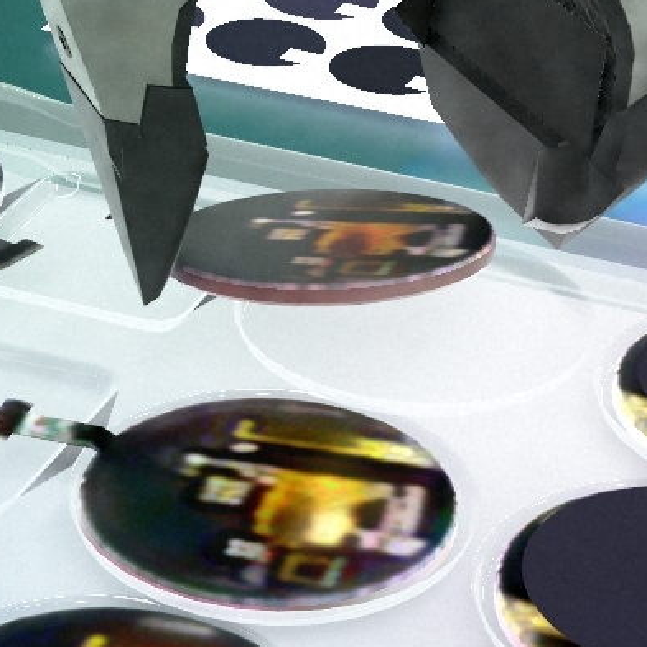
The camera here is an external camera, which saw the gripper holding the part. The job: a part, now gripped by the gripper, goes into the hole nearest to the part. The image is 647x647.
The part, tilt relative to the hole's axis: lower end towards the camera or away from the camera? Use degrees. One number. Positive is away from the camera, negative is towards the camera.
-10
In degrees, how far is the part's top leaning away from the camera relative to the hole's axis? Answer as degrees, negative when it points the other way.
+10
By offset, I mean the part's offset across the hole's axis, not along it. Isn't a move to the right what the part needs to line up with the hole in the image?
Yes
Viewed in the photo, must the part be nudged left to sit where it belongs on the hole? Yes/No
No
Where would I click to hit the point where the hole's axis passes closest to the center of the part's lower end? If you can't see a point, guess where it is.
(418, 267)
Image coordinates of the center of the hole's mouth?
(415, 310)
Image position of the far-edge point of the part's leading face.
(335, 208)
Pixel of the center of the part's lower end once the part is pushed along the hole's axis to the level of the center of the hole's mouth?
(325, 297)
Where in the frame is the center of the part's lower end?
(327, 255)
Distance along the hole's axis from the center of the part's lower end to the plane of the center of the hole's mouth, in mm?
7 mm
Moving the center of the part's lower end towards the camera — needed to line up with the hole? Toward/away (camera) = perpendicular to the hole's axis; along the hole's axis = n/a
Yes
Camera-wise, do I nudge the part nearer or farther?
nearer
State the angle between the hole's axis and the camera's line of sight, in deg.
61°
